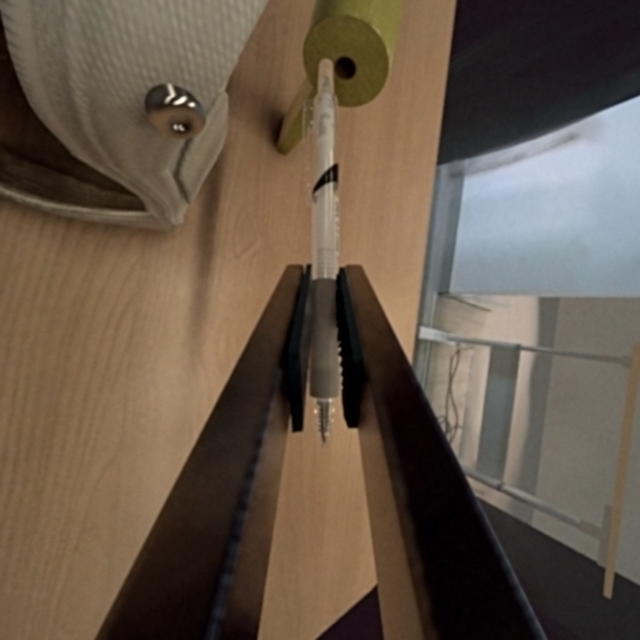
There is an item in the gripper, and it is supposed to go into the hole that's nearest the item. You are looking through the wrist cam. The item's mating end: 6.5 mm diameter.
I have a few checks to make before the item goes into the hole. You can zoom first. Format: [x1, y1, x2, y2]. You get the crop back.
[250, 0, 430, 180]
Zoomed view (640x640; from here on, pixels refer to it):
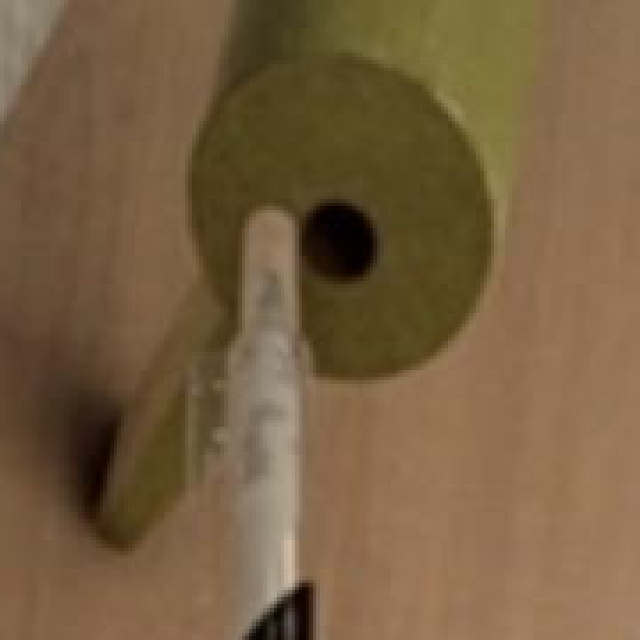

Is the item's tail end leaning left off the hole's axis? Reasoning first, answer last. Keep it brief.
Leading end at (269, 232)
30 mm back along its center line: (269, 480)
If it were straight, that would be at (211, 477)
The difference has a component of 57.7 px right
At about 9.28 px/mm, that's 57.7 / 9.28 = 6.2 mm
Its tail end leans asin(6.2 / 30) = 12° that way, so its leading end points left
Answer: No

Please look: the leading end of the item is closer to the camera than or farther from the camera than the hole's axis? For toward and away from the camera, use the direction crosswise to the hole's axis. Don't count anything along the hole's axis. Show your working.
Leading end at (269, 232), hole at (339, 243)
Gap along the axis ≈ 9.0 mm
Pushed straight in, it lands at (286, 161)
Its miss has a component of 57.8 px closer to the camera
Scale that way ≈ 8.94 px/mm
Offset = 57.8 / 8.94 = 6.5 mm
Answer: Closer

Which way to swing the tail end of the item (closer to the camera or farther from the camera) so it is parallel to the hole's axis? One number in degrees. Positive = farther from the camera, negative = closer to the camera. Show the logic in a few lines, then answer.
If it were straight, the item would be seen about 43° from end-on
It's seen about 41° from end-on
Its tail end leans 43 - 41 = 2° closer to the camera, so its leading end points farther from the camera
Answer: +2
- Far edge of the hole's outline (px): (329, 278)
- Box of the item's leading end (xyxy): [244, 205, 294, 258]
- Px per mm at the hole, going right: 8.4
